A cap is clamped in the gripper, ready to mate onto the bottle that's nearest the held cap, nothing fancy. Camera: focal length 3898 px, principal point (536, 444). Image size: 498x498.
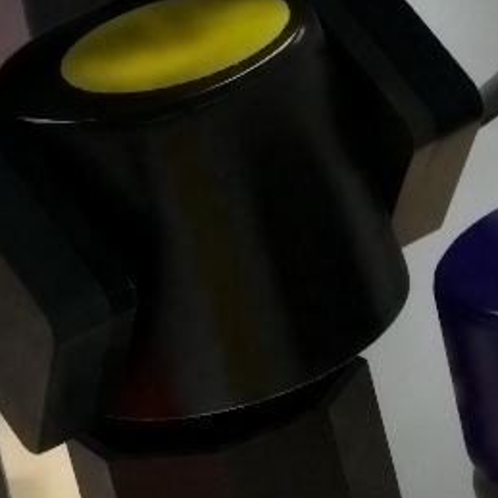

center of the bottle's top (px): (215, 395)
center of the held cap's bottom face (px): (229, 325)
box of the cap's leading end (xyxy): [47, 235, 411, 422]
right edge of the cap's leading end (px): (409, 273)
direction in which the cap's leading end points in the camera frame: [0.22, 0.85, 0.47]
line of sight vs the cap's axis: 65°
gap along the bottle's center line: 4.7 mm
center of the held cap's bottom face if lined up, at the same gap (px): (201, 345)
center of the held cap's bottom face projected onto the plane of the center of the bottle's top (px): (242, 375)

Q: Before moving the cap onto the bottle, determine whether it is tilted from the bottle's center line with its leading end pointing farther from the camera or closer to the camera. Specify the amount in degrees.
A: farther, 6°

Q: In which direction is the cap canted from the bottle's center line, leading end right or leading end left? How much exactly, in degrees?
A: right, 2°

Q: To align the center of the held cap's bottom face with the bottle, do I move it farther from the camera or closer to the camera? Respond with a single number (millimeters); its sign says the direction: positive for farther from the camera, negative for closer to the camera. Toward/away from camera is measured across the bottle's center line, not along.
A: -3.1

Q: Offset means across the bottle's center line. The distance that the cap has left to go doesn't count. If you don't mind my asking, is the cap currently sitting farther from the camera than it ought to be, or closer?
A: farther

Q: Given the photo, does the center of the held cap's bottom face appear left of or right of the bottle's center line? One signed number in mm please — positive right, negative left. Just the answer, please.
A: 2.7
